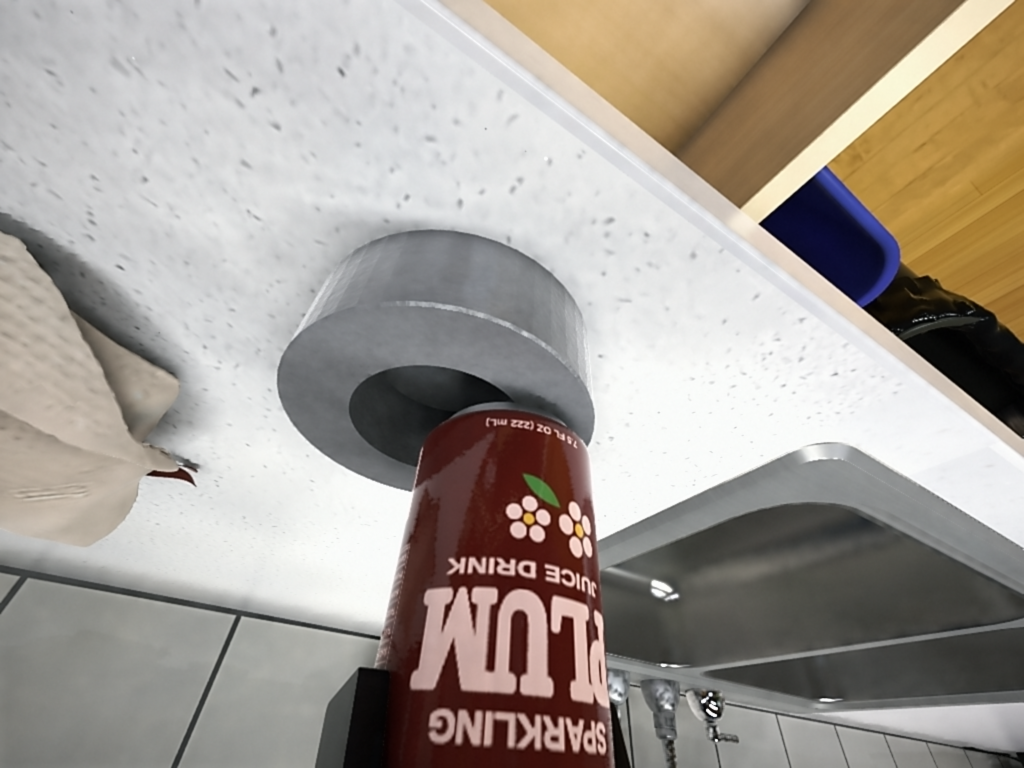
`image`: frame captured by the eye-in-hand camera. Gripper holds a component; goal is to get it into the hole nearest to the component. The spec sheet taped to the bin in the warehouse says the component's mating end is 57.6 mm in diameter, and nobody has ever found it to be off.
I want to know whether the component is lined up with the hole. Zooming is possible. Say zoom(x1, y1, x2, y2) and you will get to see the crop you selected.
zoom(200, 238, 730, 768)
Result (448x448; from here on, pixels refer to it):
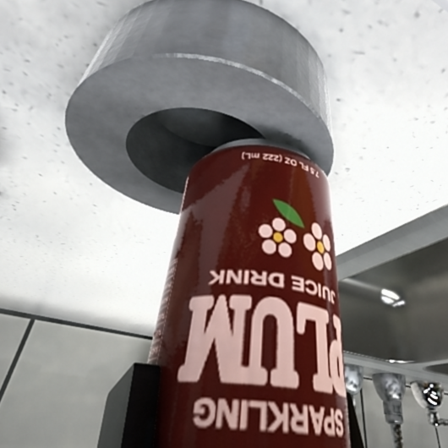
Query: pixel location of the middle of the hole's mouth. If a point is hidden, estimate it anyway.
(201,159)
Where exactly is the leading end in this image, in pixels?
(259,171)
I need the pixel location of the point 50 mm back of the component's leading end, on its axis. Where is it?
(250,299)
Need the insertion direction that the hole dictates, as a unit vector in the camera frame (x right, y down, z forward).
[0.06, -0.74, 0.67]
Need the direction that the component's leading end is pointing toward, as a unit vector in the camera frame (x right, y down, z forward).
[0.05, -0.76, 0.64]
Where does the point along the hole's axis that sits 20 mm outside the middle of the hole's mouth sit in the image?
(192,202)
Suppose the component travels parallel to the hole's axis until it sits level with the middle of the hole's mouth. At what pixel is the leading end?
(259,168)
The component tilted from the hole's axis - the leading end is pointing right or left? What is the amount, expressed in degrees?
Left, 1°
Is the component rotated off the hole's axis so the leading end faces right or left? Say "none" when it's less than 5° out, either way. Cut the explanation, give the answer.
none
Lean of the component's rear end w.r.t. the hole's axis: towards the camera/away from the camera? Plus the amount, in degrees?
Away, 2°
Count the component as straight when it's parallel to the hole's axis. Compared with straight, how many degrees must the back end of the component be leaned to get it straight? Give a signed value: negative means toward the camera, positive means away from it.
-2°
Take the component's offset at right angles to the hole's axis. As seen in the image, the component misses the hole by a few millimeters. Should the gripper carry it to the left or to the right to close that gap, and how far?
To the left, 24.6 mm
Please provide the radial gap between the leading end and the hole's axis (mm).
24.6 mm
